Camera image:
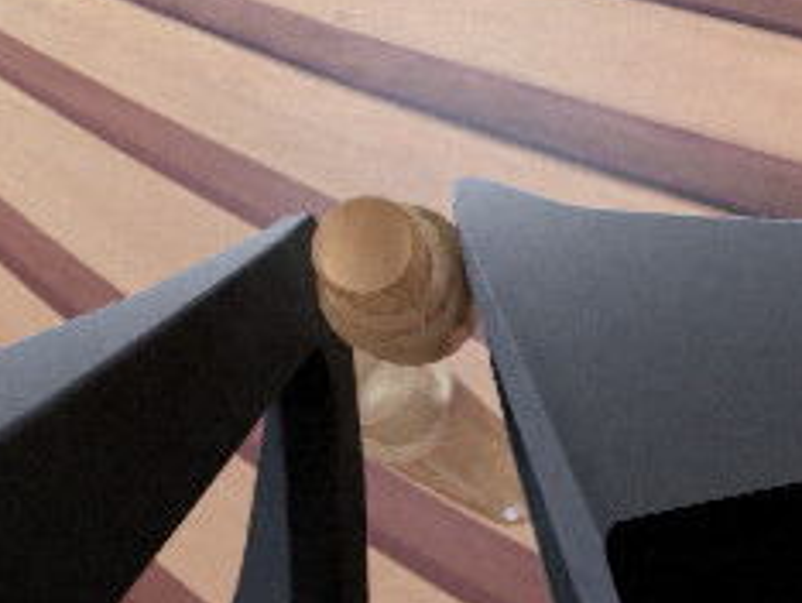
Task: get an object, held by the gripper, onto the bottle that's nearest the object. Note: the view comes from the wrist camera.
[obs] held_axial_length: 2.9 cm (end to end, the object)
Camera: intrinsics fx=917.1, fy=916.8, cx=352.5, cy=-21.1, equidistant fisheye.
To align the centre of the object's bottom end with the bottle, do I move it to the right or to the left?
Left

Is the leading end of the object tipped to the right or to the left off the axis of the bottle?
Left

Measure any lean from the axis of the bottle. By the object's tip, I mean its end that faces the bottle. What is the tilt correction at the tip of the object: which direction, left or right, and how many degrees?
Right, 11°

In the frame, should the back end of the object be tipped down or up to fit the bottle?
up

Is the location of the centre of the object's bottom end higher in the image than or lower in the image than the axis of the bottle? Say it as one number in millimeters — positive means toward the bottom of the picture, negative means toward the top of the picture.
-6

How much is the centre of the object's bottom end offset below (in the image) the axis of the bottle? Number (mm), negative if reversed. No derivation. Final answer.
-6
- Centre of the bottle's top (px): (366, 377)
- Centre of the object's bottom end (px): (413, 298)
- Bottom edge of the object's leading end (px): (417, 366)
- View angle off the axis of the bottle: 28°
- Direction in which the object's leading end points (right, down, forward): [0.18, 0.45, 0.87]
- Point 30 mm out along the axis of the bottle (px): (224, 265)
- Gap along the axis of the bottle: 5 mm
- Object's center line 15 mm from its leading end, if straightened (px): (356, 236)
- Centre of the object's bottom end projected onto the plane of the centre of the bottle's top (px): (429, 315)
